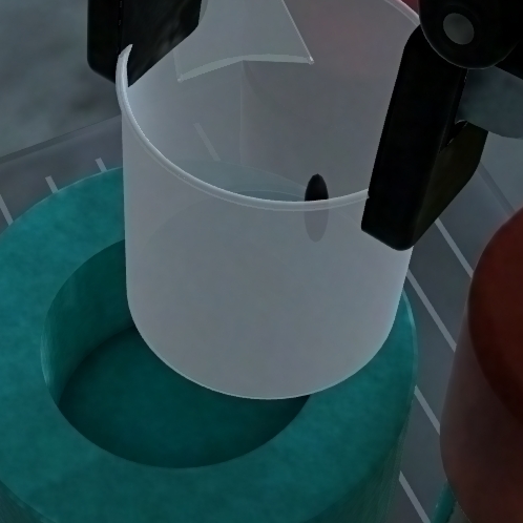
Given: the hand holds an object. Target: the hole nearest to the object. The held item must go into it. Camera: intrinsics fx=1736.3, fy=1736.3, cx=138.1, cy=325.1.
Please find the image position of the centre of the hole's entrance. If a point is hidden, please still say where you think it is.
(181, 342)

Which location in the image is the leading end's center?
(261, 289)

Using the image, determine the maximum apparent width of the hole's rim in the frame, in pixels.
281 px

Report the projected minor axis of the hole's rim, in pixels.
238 px

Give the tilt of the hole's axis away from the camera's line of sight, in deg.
32°

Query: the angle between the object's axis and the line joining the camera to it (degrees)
37°

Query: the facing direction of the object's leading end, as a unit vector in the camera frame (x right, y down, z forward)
[-0.01, 0.59, 0.81]

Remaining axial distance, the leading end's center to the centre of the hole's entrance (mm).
11.5 mm

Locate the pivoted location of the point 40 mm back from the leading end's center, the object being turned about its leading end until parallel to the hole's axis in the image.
(266, 134)

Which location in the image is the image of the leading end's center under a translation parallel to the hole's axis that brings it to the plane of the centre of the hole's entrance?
(260, 327)

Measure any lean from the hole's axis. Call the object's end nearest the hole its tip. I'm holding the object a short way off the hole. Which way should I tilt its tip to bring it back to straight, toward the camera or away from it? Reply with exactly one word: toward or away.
away

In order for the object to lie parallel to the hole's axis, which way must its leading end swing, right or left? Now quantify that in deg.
right, 3°

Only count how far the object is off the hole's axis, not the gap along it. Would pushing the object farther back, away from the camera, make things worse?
Yes

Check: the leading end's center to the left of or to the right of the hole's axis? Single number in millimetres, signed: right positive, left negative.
13.3

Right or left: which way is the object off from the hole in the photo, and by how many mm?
Right, 13.3 mm

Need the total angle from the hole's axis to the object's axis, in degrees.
5°
